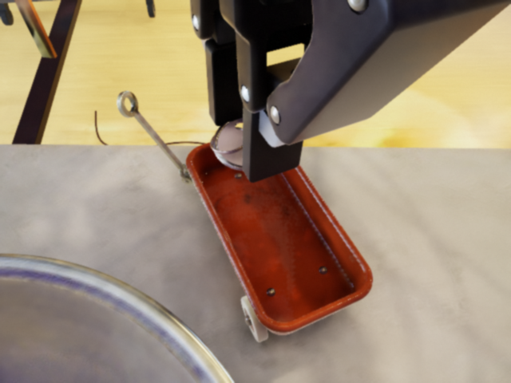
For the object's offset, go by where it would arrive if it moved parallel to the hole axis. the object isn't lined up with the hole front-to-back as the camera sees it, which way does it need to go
forward, toward the camera
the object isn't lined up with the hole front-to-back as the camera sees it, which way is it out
back, away from the camera
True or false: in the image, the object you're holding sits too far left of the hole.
True
